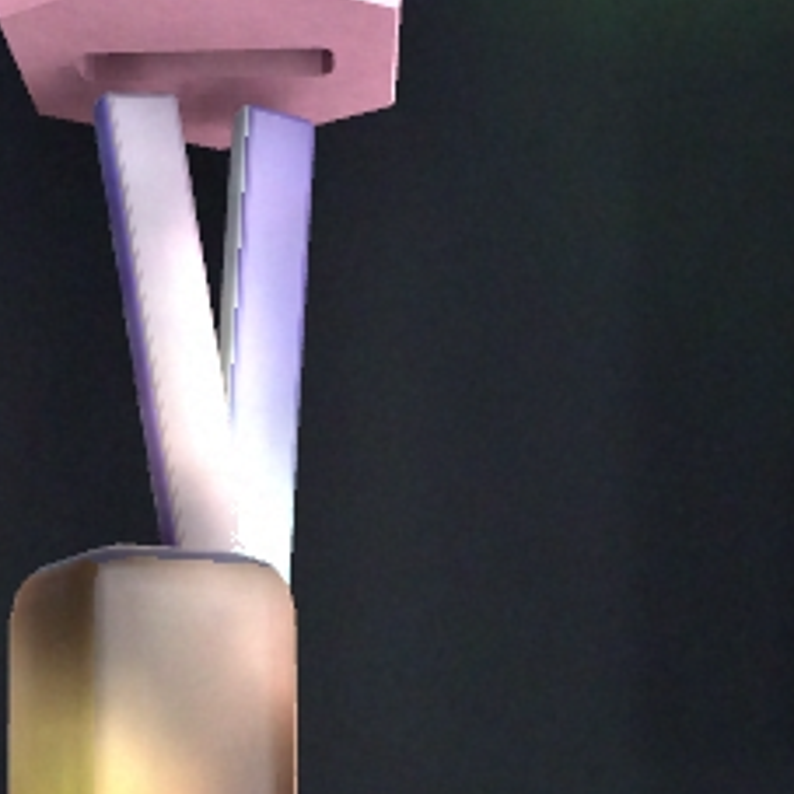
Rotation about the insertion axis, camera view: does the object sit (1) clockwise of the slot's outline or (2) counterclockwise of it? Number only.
1

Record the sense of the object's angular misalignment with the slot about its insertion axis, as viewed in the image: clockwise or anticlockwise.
clockwise

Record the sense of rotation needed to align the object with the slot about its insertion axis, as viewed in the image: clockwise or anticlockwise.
anticlockwise
